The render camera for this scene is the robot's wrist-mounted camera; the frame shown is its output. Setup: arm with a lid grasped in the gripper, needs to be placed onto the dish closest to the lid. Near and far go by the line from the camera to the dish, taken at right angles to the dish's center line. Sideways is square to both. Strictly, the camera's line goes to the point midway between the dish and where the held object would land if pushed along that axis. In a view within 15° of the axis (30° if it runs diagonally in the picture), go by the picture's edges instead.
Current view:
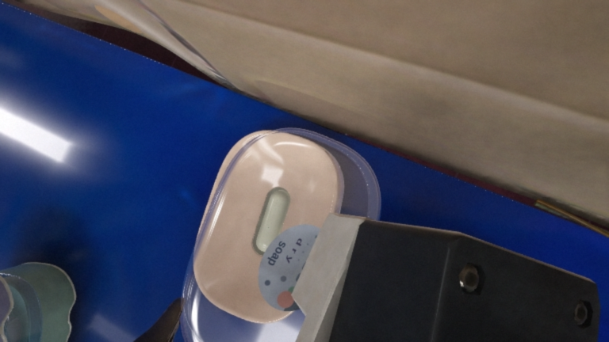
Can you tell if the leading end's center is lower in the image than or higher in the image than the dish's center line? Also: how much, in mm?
17.8 mm lower

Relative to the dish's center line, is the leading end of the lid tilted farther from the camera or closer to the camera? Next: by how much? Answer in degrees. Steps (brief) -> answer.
Leading end at (284, 245)
20 mm back along its center line: (291, 255)
If it were straight, that would be at (274, 252)
The difference has a component of 13.5 px closer to the camera
At about 1.9 px/mm, that's 13.5 / 1.9 = 7.1 mm
Its tail end leans asin(7.1 / 20) = 21° that way, so its leading end points farther from the camera
Answer: 21° farther

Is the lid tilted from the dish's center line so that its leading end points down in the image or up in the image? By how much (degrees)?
14° up

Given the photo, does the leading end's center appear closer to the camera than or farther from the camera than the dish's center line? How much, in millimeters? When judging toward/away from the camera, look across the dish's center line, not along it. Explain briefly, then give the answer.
Leading end at (284, 245), dish at (262, 223)
Gap along the axis ≈ 25.0 mm
Pushed straight on, it lands at (293, 239)
Its miss has a component of 22.8 px closer to the camera
Scale that way ≈ 1.43 px/mm
Offset = 22.8 / 1.43 = 15.9 mm
Answer: 15.9 mm closer
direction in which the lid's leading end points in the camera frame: [-0.26, 0.01, 0.97]
